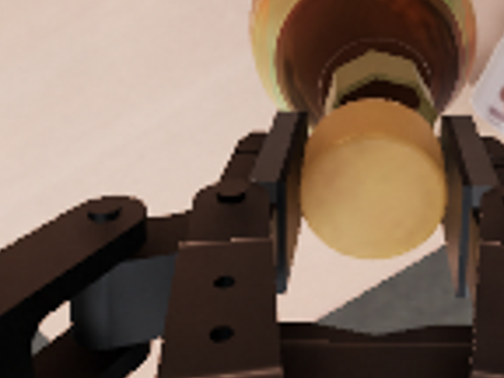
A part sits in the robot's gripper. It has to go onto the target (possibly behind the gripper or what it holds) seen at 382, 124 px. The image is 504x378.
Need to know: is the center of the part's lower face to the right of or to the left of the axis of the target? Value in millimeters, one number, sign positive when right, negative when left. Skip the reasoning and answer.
-3.1
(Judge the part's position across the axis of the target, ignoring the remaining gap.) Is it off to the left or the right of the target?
left
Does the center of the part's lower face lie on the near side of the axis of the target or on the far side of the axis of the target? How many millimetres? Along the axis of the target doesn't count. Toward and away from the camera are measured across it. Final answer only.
7.1 mm to the far side
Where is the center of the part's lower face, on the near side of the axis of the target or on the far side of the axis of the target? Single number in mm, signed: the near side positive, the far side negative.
-7.1
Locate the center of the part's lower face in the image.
[373, 159]
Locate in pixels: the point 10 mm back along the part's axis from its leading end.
[373, 184]
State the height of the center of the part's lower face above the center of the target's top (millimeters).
2.3
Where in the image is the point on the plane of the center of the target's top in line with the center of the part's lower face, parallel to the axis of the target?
[372, 154]
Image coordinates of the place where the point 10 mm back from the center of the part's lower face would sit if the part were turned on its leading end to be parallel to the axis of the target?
[376, 183]
